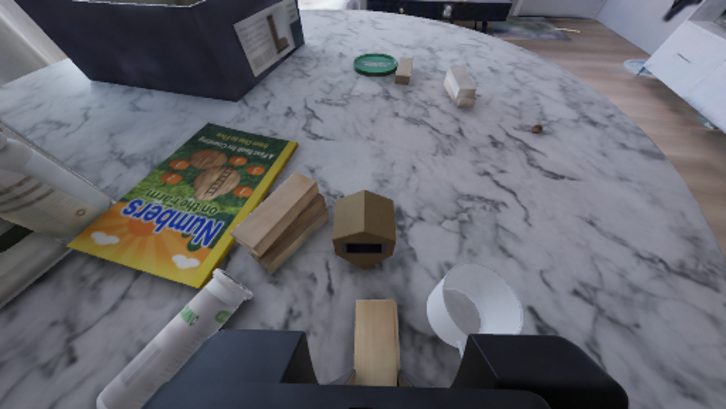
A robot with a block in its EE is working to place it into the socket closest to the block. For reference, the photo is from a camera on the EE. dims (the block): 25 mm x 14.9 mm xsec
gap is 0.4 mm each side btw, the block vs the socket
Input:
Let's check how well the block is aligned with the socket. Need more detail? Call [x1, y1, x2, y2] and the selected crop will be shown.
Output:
[280, 209, 480, 409]
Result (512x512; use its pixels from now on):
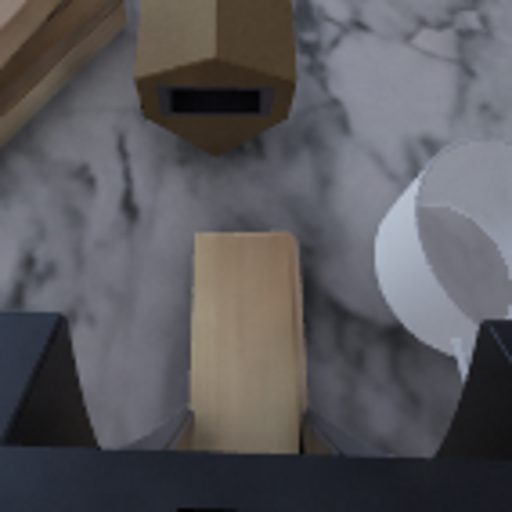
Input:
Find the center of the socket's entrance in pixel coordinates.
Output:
(215,101)
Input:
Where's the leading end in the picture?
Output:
(247,236)
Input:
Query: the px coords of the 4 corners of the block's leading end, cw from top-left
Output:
(194,233), (290,230), (298,239), (209,241)
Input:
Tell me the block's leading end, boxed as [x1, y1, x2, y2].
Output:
[194, 230, 298, 241]
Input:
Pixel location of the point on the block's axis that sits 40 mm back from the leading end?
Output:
(250,428)
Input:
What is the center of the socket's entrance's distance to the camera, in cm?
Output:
16.1 cm
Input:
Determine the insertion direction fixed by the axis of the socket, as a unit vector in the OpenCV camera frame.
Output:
[0.02, -0.81, 0.59]
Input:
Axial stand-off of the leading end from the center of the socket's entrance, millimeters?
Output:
32.3 mm
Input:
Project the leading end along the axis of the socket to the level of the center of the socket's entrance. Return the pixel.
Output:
(245,120)
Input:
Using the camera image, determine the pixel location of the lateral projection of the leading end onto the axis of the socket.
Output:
(214,223)
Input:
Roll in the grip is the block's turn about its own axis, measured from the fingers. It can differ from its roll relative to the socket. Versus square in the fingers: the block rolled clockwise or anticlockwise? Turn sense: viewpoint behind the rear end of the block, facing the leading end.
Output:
Anticlockwise
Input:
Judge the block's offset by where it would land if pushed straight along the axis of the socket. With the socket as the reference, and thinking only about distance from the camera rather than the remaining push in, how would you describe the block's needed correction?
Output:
Closer to the camera
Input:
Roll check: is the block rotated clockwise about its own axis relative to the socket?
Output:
No
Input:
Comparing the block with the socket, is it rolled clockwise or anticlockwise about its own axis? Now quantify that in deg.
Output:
Anticlockwise, 14.7°
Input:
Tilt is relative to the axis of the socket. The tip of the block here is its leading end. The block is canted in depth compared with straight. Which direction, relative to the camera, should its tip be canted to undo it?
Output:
Away from the camera
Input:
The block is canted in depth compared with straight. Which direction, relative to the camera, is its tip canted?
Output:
Toward the camera
